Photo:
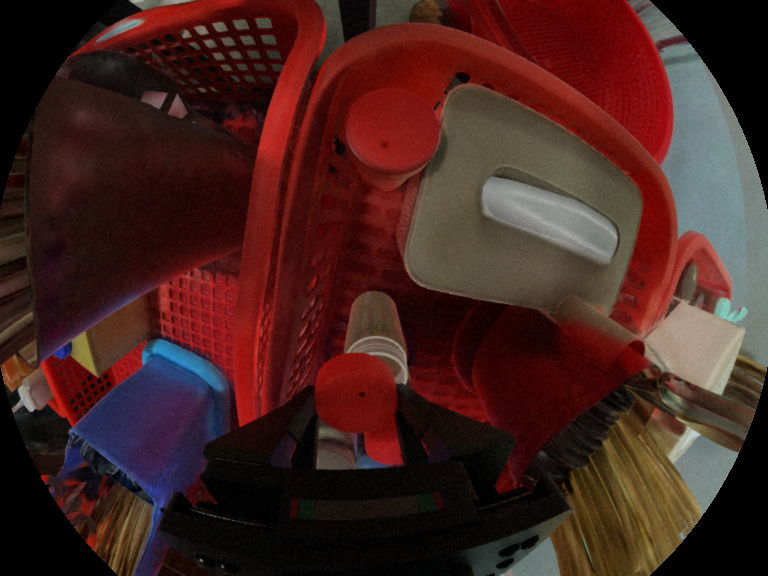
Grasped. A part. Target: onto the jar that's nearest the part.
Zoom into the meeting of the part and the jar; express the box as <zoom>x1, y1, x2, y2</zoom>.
<zoom>290, 270, 470, 450</zoom>
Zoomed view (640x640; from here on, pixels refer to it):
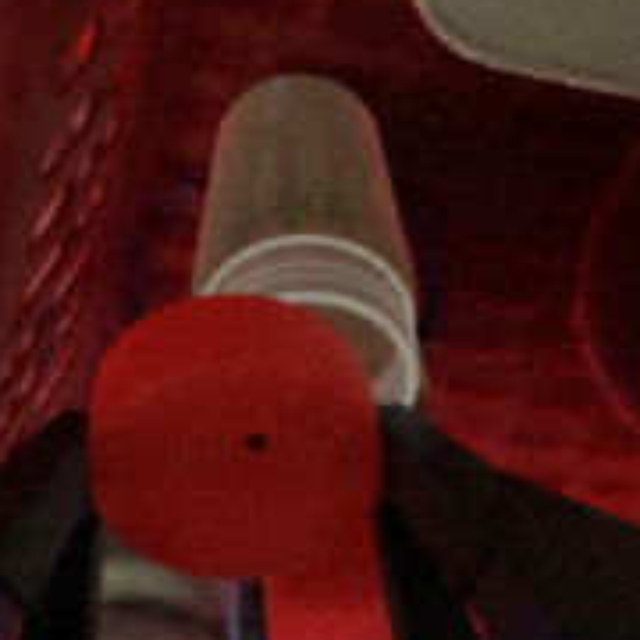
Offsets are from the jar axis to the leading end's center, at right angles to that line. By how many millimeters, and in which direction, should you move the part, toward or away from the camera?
1.9 mm toward the camera
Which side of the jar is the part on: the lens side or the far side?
the far side
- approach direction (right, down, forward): [-0.05, -0.30, 0.95]
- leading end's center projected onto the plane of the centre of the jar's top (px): [233, 396]
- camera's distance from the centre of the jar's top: 15.0 cm
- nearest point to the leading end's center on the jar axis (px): [307, 404]
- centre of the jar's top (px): [307, 388]
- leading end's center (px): [232, 412]
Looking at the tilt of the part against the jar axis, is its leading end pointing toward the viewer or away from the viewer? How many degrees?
0.7° away
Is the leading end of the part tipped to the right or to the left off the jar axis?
left
